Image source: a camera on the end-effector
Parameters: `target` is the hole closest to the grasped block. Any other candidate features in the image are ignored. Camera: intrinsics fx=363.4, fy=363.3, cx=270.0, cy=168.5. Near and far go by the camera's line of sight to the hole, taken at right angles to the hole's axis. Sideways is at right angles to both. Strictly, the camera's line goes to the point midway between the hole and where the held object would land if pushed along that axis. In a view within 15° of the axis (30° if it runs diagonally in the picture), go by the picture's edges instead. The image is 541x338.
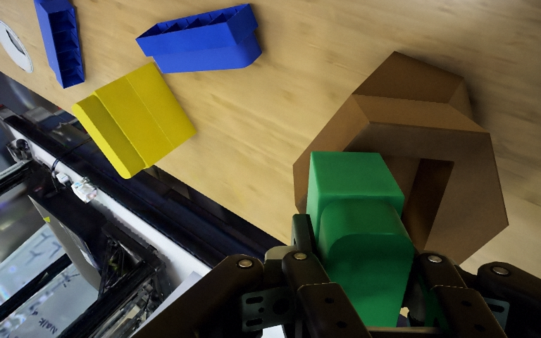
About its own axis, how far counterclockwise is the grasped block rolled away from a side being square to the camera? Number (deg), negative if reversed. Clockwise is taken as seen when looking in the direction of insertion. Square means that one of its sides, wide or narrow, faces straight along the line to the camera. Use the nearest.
-17.8

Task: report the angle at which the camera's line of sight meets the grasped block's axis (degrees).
34.5°

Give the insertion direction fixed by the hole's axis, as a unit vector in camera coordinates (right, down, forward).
[0.03, -0.44, 0.90]

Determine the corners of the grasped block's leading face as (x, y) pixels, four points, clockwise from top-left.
(310, 150), (380, 152), (361, 260), (302, 259)

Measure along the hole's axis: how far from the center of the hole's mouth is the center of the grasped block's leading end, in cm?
0.28 cm

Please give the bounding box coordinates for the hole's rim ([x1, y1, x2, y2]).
[358, 154, 455, 268]

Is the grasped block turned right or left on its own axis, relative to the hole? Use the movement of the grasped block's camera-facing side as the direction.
left

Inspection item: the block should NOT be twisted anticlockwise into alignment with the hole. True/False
True

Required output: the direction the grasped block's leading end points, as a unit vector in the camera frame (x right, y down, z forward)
[0.02, -0.45, 0.89]

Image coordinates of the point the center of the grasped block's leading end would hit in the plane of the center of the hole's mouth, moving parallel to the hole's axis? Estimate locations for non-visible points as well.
(337, 207)

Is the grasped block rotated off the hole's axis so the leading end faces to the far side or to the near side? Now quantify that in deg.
near side, 0.7°

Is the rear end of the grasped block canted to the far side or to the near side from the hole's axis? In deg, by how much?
far side, 0.7°

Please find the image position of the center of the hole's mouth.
(402, 215)

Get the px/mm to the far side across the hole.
1.6

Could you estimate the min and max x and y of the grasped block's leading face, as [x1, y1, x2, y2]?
[302, 150, 380, 260]

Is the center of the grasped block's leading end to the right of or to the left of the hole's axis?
left

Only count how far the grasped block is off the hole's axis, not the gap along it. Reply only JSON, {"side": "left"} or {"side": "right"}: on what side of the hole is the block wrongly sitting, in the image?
{"side": "left"}

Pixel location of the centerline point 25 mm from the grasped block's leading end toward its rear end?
(346, 242)

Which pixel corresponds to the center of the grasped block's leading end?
(338, 210)

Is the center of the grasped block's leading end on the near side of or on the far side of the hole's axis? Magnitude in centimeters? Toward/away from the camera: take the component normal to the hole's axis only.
near side, 1.79 cm

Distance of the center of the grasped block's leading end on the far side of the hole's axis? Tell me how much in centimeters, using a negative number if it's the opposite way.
-1.79
